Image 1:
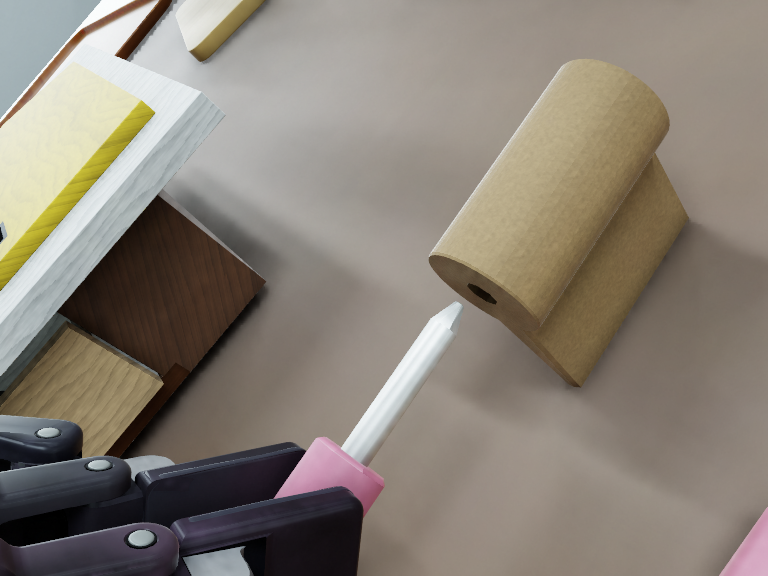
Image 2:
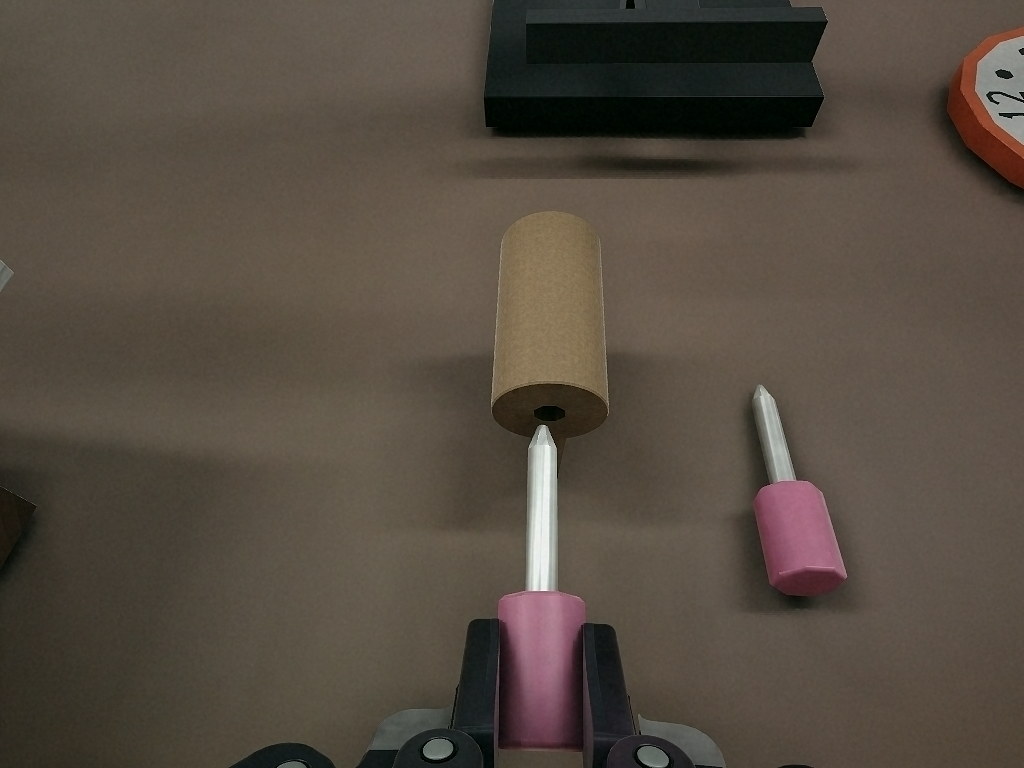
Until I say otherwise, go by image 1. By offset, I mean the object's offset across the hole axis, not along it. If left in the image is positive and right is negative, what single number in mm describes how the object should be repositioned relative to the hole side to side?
-2.8 mm
